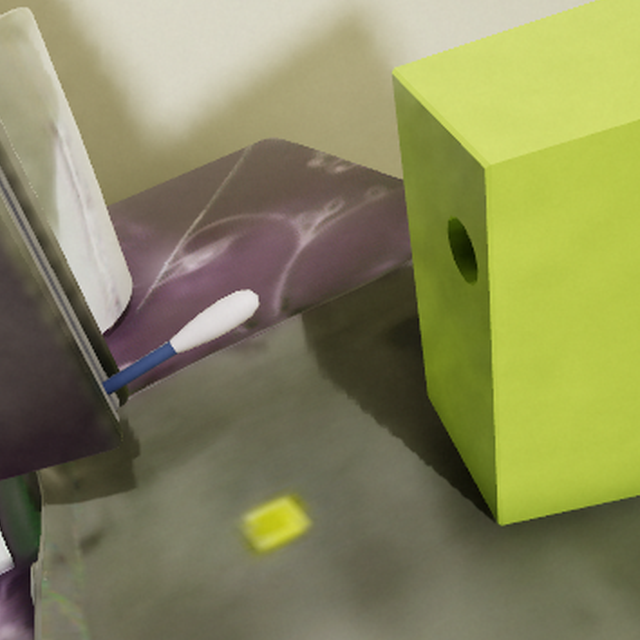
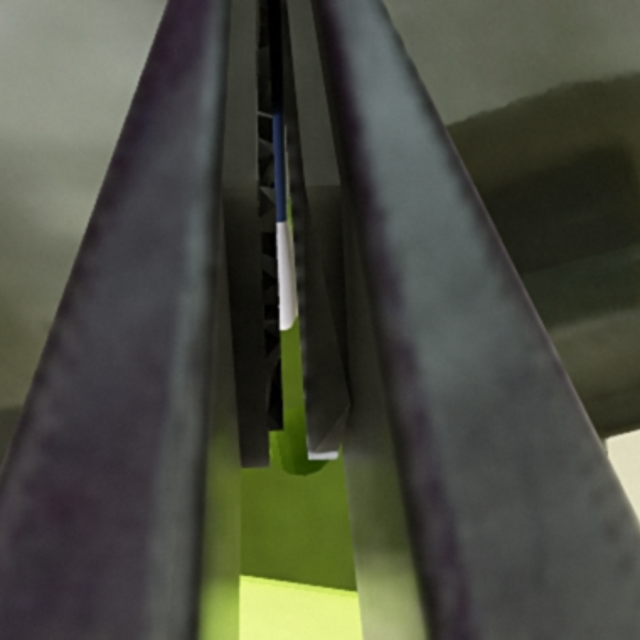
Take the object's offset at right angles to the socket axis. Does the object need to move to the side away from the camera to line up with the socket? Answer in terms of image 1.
Yes
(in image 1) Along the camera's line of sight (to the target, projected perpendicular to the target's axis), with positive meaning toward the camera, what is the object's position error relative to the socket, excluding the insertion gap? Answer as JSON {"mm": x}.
{"mm": 0.9}
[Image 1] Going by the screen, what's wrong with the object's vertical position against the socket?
It's high
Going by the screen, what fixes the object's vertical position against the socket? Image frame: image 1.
Bring it lower
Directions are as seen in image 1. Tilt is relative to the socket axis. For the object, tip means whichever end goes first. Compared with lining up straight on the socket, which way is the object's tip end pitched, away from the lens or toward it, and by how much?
Toward the lens, 14°
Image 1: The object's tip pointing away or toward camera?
toward
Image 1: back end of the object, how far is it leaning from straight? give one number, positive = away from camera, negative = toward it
+14°
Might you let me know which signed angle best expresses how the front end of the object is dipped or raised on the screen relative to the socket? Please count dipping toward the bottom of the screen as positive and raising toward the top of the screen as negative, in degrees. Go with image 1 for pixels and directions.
-15°
